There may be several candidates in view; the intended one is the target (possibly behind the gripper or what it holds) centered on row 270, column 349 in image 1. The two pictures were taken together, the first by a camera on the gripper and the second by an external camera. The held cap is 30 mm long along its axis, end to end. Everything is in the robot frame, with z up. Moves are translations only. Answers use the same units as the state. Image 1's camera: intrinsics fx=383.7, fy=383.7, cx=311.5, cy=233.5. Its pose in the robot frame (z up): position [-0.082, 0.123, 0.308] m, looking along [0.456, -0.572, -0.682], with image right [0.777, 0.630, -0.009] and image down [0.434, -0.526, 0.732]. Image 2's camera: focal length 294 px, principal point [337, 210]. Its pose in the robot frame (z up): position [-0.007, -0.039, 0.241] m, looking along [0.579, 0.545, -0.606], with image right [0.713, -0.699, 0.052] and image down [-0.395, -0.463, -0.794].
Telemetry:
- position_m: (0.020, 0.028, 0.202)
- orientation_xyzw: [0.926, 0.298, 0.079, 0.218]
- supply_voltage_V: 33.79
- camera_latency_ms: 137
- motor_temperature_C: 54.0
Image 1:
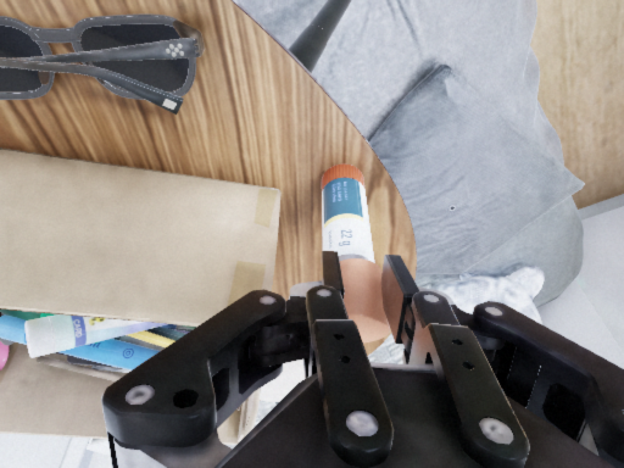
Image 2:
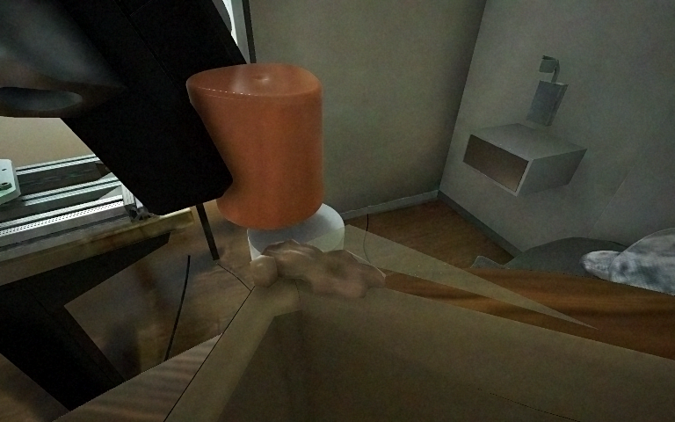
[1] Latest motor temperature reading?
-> 54.0 C
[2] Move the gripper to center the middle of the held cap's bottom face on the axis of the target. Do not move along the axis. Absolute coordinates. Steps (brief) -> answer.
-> Now at (0.020, 0.028, 0.202)
Move by (0.003, -0.006, 0.000)
x: 0.020 + 0.003 = 0.023
y: 0.028 - 0.006 = 0.022
z: 0.202 + 0.000 = 0.202
So: (0.023, 0.022, 0.202)
